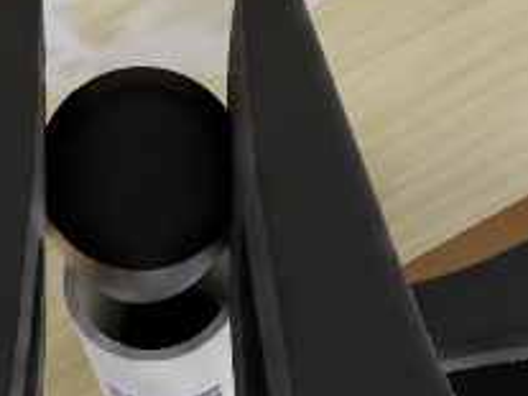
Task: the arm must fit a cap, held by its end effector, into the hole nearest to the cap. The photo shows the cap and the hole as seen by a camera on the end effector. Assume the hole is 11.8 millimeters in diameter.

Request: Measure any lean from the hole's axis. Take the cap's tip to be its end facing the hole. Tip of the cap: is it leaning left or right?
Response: Left.
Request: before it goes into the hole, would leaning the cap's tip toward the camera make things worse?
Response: no
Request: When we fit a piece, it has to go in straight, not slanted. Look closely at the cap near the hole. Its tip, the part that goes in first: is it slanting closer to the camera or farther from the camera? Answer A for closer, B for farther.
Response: B
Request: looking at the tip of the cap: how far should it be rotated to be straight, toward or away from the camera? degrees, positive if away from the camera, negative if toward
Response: -13°
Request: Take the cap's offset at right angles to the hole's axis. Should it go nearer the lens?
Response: Yes
